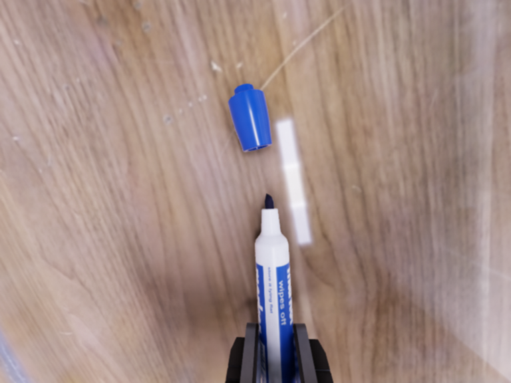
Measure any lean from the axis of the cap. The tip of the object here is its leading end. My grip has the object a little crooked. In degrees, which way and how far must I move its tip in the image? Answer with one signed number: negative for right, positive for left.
10°

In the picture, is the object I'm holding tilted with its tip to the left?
No

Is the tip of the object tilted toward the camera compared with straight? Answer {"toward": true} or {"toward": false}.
{"toward": false}
